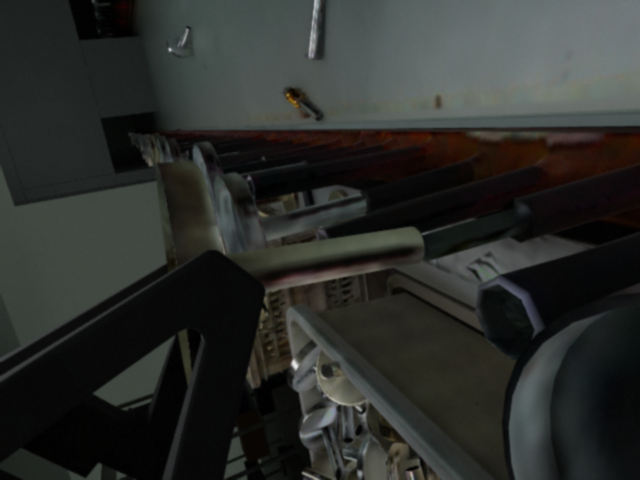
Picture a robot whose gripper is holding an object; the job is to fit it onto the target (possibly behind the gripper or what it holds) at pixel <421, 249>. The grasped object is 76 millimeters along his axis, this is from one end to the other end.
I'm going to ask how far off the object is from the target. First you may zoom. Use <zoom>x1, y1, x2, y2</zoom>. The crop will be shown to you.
<zoom>320, 170, 460, 310</zoom>
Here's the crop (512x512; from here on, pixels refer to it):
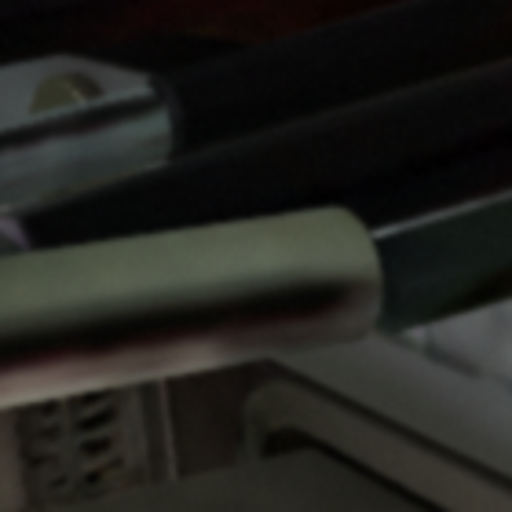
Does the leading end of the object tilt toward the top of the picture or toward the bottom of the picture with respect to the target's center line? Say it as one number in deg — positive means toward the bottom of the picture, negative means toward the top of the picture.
6
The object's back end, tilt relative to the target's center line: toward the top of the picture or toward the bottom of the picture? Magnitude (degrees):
up, 6°
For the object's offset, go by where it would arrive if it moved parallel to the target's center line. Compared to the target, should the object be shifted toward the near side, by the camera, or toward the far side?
Toward the near side, 2.3 mm.
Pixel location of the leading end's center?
(341, 274)
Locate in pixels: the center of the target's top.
(369, 290)
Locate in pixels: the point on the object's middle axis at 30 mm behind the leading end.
(39, 325)
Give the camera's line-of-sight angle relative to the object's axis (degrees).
57°
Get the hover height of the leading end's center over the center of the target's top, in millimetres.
0.9 mm
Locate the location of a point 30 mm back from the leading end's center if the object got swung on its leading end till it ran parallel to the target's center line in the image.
(46, 360)
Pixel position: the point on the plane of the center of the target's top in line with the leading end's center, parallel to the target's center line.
(349, 272)
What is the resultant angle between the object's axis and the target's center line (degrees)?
6°
